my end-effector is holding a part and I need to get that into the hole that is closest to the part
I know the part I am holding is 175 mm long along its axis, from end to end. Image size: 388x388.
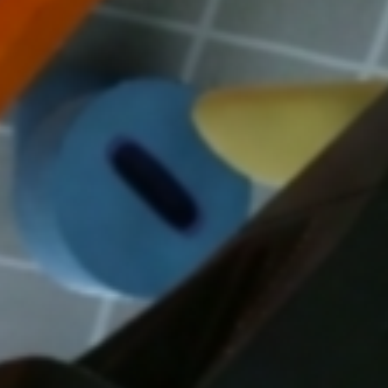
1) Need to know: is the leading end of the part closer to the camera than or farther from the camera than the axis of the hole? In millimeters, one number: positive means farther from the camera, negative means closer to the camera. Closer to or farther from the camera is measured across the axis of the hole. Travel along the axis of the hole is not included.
2.2
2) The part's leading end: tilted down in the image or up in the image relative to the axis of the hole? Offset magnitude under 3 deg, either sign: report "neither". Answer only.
neither
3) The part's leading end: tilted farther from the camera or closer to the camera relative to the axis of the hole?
closer
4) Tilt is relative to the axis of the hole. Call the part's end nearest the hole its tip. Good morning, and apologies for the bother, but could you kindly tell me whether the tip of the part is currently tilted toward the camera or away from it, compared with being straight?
Toward
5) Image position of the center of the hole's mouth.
(155,185)
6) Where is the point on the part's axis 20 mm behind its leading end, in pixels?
(265,134)
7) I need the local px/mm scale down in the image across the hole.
4.8
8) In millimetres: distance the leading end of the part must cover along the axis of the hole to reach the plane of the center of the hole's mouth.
30.2 mm
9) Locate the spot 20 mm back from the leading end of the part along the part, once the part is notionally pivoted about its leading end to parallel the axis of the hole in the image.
(260,132)
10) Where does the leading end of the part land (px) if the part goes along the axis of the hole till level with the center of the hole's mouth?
(160,152)
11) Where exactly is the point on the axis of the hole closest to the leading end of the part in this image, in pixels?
(211,178)
